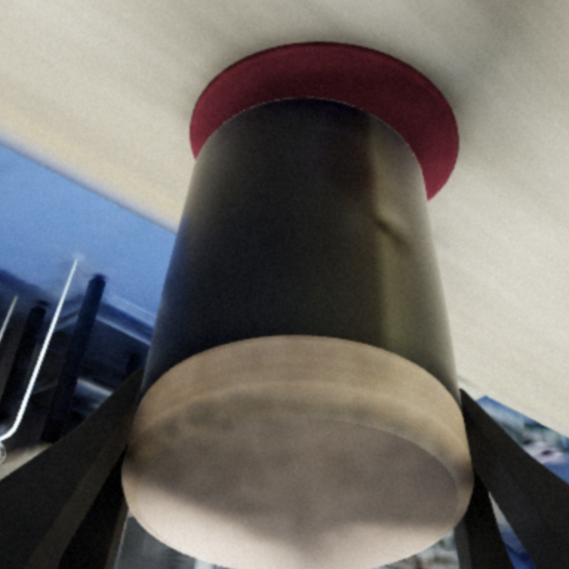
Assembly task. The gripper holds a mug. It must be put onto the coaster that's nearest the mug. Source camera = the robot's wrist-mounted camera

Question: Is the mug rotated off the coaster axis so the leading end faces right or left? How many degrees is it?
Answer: 1 degree left
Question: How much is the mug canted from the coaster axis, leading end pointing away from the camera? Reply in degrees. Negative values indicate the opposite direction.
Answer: 10
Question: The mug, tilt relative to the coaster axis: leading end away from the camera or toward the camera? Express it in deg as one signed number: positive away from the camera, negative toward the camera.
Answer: 10
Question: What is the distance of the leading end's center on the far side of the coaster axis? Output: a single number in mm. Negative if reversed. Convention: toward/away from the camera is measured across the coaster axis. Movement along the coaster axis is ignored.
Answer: 5.7
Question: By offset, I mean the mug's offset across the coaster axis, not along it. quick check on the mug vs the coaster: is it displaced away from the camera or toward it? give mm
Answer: away from the camera, 5.7 mm
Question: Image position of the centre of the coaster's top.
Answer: (325, 152)
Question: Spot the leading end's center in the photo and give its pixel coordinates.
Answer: (308, 196)
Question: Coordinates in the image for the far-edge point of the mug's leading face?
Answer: (305, 277)
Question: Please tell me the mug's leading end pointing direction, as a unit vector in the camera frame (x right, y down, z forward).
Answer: [-0.01, -0.62, 0.79]
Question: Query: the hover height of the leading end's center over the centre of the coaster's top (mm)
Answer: 15.2
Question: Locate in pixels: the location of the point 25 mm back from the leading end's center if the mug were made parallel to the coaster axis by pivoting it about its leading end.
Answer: (304, 257)
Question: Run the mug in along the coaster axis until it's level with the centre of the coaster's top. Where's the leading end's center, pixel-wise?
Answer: (310, 162)
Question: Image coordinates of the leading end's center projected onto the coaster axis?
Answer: (323, 186)
